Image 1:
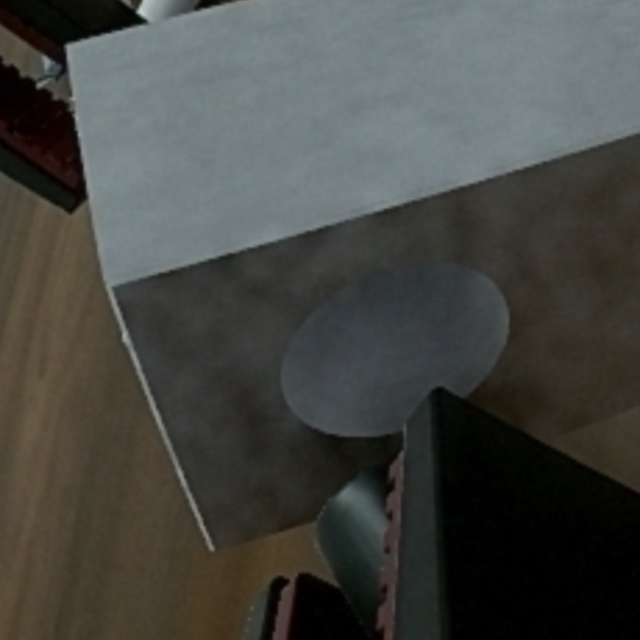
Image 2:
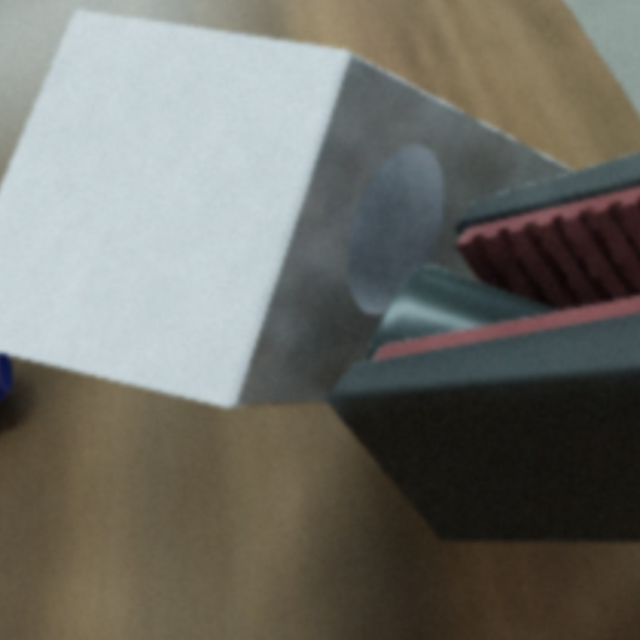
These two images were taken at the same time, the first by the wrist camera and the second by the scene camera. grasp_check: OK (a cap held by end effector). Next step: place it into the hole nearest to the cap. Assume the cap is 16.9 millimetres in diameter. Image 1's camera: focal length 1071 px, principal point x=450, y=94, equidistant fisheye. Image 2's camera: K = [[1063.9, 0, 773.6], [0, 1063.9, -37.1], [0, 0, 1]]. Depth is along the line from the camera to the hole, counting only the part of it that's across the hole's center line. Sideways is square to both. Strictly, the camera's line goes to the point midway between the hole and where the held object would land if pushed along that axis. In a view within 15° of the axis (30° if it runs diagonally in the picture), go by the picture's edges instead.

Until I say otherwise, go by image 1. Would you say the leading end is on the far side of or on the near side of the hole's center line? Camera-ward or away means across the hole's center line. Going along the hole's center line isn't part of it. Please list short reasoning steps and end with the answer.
Image 1: leading end at x=396, y=499, hole at x=398, y=355
Image 2: leading end at x=401, y=334, hole at x=399, y=228
Let g be the gap along the axis, d the offset away from image 1's camera, and s the offset to the right in image 1
s ≈ -5.6 mm
In image 1 it looks 11.9 mm out along the axis: 0.76 g + 0.65 d + 0.03 s = 11.9
In image 2 it looks 11.7 mm across the axis (down is positive): 0.99 d - 0.14 s = 11.7
Solving: g = 6.4 mm, d = 11.0 mm
=> Far side
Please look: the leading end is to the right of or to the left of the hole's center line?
Left
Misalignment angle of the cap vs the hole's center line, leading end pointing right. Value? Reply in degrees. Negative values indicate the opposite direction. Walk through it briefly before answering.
Leading end at x=396, y=499
10 mm back along its center line: x=449, y=586
If it were straight, that would be at x=436, y=586
The difference has a component of 11.9 px right
At about 11.65 px/mm, that's 11.9 / 11.65 = 1.0 mm
Its rear end leans asin(1.0 / 10) = 6° that way, so its leading end points left
=> -6
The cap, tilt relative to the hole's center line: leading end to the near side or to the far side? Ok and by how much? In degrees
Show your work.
If it were straight, the cap would be seen about 57° from end-on
It's seen about 64° from end-on
Its rear end leans 64 - 57 = 7° to the far side, so its leading end points to the near side
=> Near side, 7°
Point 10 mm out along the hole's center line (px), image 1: x=439, y=438
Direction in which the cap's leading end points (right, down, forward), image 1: [-0.48, -0.56, 0.67]
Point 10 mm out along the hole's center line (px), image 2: x=470, y=241
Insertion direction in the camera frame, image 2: [-0.97, -0.11, 0.22]
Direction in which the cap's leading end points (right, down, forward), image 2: [-0.96, -0.26, 0.14]
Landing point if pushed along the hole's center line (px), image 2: x=354, y=324
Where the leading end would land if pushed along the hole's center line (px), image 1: x=373, y=449
